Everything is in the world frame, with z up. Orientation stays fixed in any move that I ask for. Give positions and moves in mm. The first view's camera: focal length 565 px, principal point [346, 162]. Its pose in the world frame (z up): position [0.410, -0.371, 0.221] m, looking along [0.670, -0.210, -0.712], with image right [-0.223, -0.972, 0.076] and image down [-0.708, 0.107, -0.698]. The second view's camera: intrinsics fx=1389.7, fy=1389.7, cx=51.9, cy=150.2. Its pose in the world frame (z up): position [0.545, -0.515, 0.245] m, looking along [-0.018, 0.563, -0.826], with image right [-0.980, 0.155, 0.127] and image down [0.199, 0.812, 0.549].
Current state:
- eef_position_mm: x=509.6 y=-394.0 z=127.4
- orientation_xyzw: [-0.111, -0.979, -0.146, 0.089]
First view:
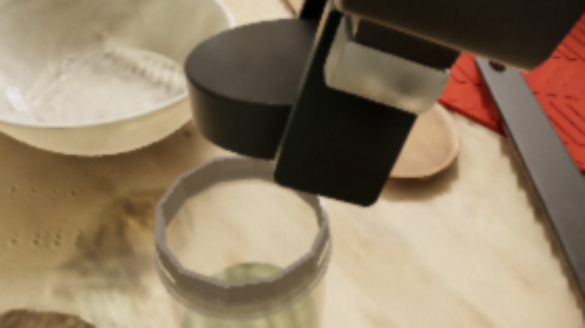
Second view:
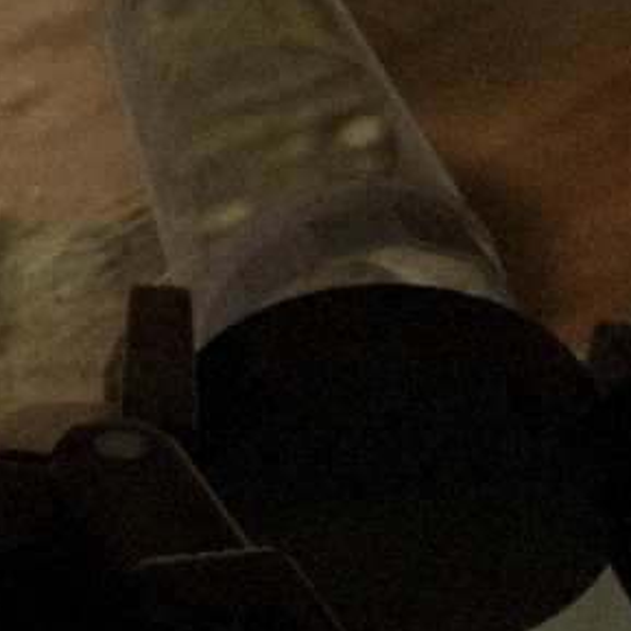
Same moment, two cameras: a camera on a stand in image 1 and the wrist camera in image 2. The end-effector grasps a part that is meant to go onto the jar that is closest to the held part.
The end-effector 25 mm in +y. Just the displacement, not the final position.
x=0.0 y=25.0 z=0.0
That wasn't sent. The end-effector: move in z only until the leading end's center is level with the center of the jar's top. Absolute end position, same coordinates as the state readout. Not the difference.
x=509.6 y=-394.0 z=99.6
